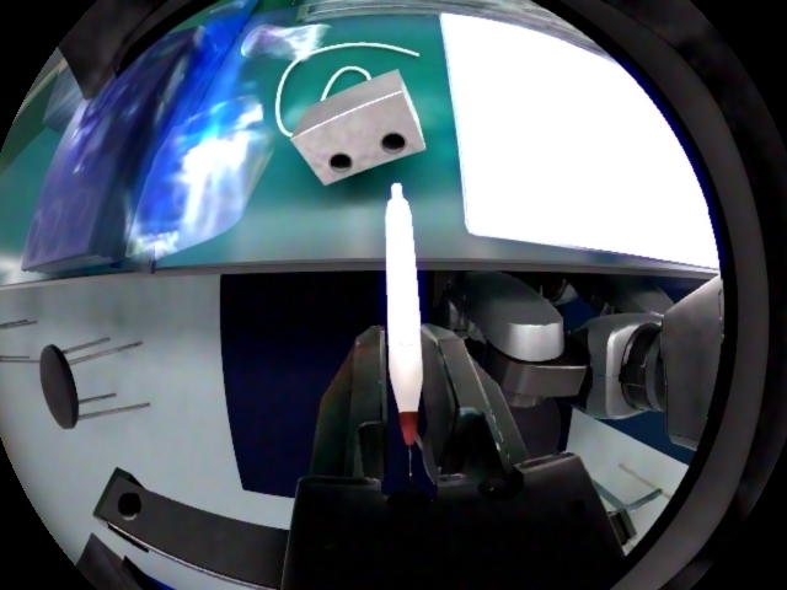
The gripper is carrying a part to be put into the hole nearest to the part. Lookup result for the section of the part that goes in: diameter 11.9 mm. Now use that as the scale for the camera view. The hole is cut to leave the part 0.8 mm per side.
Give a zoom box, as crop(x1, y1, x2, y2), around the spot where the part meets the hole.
crop(310, 100, 480, 270)
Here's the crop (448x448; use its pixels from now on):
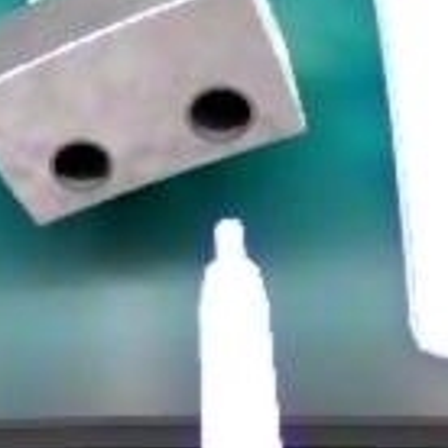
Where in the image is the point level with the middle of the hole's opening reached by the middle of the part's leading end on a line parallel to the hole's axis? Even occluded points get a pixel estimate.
(222, 134)
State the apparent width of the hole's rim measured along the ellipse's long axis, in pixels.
60
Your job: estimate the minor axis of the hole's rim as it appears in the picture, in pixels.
50
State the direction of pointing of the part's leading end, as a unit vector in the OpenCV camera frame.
[-0.03, -0.88, 0.48]
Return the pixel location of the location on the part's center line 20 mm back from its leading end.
(232, 299)
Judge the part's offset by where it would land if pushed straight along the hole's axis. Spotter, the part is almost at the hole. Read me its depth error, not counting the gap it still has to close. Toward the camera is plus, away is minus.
-5.7 mm
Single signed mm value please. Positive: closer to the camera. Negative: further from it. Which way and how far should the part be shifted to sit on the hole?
5.7
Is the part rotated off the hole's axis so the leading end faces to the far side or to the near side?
Near side
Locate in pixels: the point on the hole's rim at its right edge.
(250, 112)
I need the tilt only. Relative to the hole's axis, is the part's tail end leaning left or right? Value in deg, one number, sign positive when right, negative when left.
0
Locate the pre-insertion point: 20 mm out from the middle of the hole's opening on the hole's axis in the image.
(223, 159)
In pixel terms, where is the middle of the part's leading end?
(229, 228)
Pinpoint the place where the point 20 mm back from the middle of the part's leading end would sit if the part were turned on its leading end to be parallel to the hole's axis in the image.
(233, 296)
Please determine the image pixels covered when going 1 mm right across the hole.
4.4
